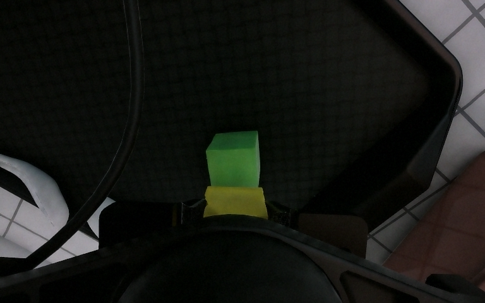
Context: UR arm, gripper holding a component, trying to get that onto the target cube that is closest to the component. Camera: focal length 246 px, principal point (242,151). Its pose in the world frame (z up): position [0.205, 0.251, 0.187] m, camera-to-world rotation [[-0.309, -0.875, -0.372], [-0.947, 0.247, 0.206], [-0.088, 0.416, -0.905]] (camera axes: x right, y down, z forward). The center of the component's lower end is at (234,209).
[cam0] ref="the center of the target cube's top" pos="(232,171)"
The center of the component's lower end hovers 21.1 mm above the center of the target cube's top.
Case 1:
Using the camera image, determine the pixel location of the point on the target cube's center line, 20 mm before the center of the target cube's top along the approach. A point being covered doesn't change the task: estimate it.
(228,187)

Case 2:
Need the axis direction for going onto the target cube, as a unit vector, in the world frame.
[0.00, 0.00, -1.00]

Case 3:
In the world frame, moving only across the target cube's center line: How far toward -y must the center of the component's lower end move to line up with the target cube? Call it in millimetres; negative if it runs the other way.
1.4

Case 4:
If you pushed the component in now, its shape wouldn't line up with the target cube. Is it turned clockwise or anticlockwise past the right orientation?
It's turned clockwise past it.

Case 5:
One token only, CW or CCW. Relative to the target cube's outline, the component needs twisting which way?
CCW

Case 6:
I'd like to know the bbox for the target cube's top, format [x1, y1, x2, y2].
[204, 148, 258, 192]

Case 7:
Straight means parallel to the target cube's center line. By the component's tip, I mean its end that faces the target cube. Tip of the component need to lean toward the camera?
Yes

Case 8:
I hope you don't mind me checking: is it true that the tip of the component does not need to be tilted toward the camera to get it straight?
No

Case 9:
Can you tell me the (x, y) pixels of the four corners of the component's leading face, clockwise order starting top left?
(207,185), (262,186), (259,232), (207,231)

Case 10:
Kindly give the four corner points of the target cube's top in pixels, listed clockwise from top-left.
(204,151), (255,148), (258,191), (212,192)

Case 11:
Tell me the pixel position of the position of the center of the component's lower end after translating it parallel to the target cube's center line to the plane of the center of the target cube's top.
(237,191)

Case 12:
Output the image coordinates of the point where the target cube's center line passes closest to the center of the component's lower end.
(228,188)

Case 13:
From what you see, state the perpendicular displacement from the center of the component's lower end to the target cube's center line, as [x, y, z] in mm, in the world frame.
[16.4, -1.4, 0.0]

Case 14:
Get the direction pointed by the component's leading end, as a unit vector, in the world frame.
[-0.11, 0.15, -0.98]

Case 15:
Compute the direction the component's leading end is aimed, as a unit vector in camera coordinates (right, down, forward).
[-0.02, -0.28, 0.96]

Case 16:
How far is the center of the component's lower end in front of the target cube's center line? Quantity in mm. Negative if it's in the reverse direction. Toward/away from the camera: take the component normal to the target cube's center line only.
-15.0

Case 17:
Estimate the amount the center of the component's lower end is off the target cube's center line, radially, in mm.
16.4
